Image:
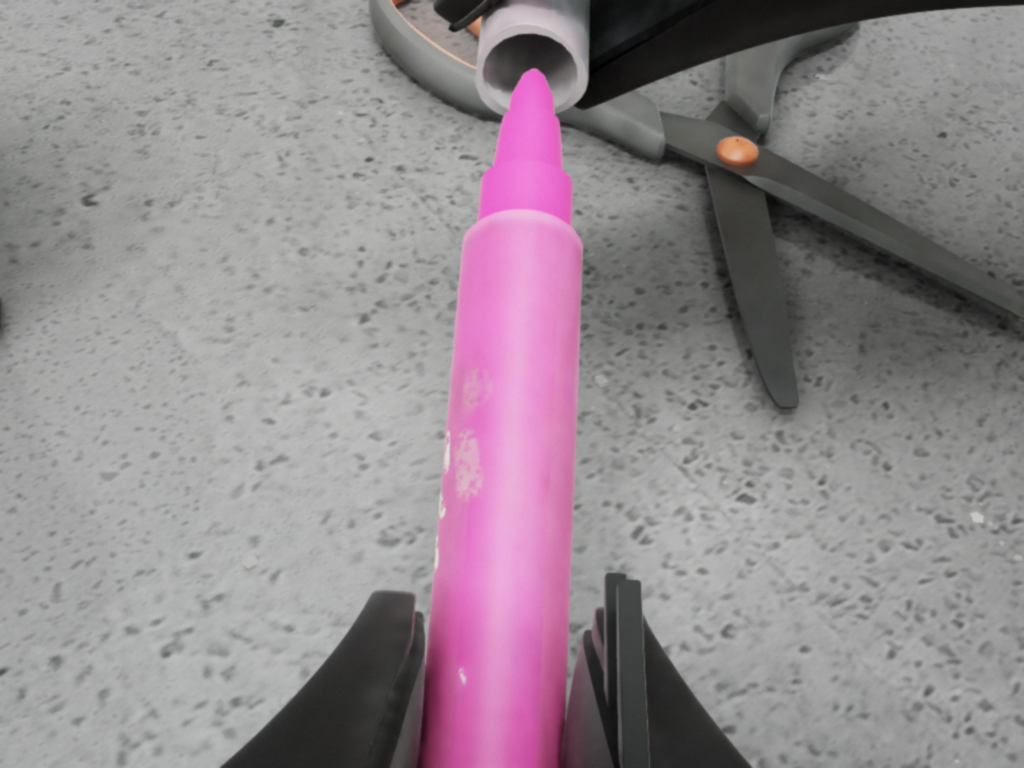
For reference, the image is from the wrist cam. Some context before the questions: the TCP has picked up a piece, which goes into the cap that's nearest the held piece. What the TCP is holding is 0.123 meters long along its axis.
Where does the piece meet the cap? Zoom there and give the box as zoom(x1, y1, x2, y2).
zoom(360, 0, 690, 330)
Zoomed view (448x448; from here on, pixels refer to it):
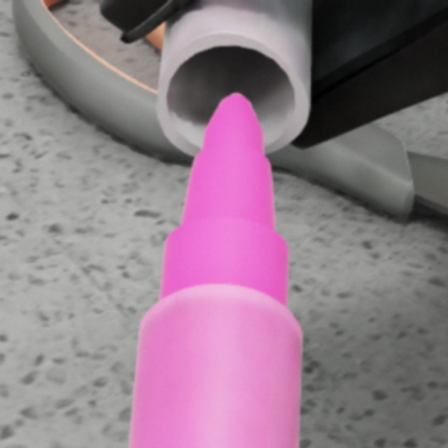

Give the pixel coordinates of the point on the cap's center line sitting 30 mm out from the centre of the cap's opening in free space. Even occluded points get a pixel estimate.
(217, 309)

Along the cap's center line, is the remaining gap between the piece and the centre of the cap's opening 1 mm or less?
yes

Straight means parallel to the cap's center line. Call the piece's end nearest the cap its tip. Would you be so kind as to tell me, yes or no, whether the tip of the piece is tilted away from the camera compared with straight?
No

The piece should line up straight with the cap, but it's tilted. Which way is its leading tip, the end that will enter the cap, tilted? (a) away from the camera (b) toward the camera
b

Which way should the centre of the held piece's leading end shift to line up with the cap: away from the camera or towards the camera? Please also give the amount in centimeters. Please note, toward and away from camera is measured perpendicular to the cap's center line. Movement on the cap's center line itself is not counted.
0.1 cm away

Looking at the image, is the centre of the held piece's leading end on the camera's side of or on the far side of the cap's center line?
camera's side

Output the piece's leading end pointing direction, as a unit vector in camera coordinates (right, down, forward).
[0.06, -0.93, 0.37]

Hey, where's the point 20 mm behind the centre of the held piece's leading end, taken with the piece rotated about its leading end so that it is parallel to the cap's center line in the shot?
(228, 229)

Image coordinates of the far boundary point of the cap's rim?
(227, 155)

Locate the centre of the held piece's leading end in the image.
(236, 96)

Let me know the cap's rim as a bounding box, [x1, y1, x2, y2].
[167, 44, 294, 154]

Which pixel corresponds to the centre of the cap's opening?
(230, 101)

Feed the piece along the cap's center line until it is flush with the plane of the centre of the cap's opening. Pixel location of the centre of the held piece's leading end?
(236, 93)

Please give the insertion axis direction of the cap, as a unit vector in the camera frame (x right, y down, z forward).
[0.05, -0.76, 0.65]
